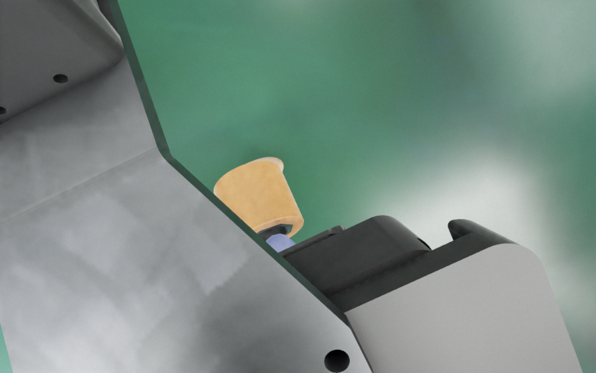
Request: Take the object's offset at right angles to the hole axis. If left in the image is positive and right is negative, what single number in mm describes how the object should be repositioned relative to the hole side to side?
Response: +2 mm

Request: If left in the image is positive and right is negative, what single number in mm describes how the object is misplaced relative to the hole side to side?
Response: -2 mm

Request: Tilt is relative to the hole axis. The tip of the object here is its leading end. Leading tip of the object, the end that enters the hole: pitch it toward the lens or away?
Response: Toward the lens

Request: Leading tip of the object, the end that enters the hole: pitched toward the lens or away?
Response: Away

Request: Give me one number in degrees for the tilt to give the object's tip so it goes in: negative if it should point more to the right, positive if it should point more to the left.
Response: +3°

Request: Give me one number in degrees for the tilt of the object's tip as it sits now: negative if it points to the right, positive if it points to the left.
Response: -3°
